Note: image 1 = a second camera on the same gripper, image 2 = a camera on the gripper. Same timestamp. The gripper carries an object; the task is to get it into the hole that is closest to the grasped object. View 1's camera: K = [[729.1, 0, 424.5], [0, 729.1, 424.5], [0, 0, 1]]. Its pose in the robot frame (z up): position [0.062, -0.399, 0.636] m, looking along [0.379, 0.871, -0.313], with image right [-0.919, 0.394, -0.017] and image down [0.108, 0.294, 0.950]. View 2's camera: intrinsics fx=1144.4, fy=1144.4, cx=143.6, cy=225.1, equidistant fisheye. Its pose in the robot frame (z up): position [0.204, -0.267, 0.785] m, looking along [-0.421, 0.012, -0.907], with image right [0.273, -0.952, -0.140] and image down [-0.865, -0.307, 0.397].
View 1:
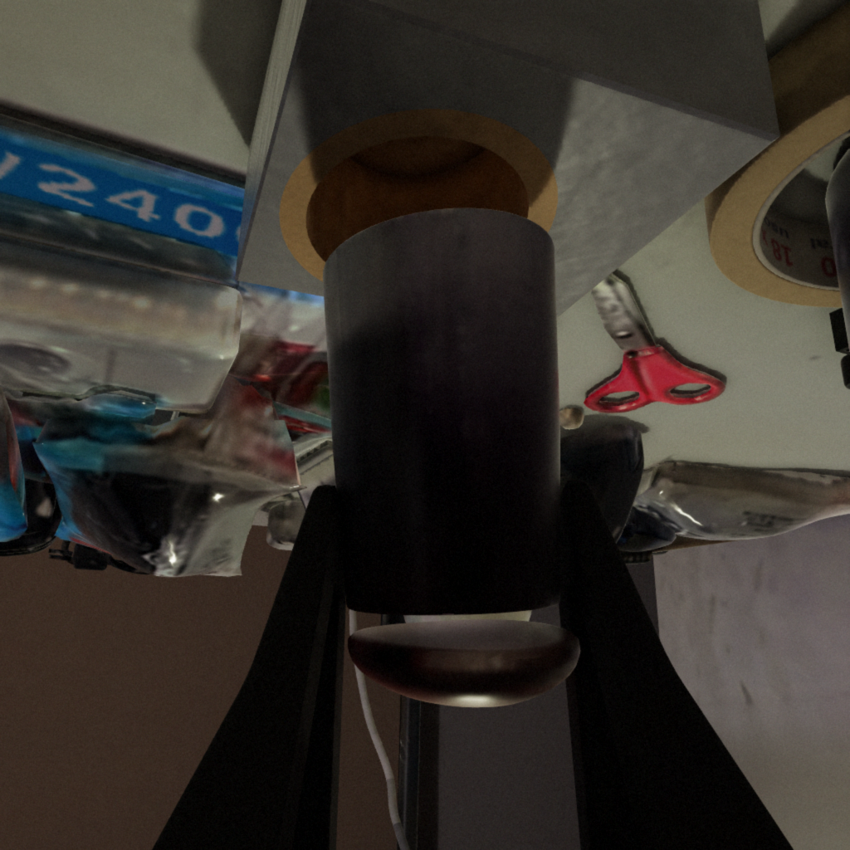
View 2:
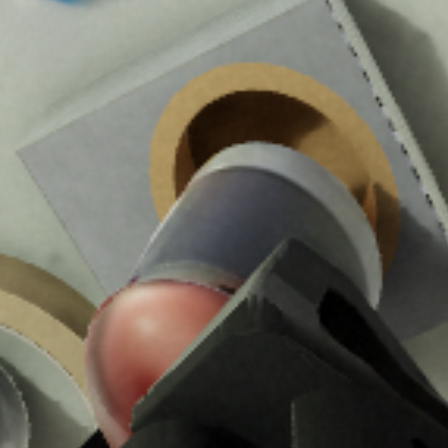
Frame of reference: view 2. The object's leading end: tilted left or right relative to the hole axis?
Right
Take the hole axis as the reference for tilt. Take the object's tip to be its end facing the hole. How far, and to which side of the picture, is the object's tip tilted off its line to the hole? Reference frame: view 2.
9° to the right
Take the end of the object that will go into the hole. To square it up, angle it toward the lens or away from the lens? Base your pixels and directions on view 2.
Toward the lens
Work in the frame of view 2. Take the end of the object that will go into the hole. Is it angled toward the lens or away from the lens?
Away from the lens
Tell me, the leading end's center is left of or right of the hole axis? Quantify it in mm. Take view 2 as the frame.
Right, 2.2 mm
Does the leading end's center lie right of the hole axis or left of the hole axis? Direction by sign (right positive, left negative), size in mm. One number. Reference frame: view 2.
2.2
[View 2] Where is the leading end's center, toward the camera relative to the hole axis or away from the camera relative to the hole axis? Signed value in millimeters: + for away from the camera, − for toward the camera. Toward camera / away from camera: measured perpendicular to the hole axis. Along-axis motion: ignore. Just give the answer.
6.7
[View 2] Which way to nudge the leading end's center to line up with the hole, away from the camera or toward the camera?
Toward
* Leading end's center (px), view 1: (435, 269)
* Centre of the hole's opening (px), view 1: (415, 226)
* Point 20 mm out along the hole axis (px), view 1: (412, 319)
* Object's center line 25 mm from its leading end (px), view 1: (441, 406)
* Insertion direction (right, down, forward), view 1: [0.02, -0.95, 0.31]
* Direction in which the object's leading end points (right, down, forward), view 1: [-0.04, -0.99, 0.16]
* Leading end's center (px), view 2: (281, 252)
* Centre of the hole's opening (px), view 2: (275, 198)
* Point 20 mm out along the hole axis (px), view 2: (272, 236)
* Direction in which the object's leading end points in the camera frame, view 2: [0.29, -0.34, 0.90]
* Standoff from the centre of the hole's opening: 12.9 mm
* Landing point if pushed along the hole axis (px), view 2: (283, 228)
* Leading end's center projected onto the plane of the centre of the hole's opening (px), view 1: (436, 208)
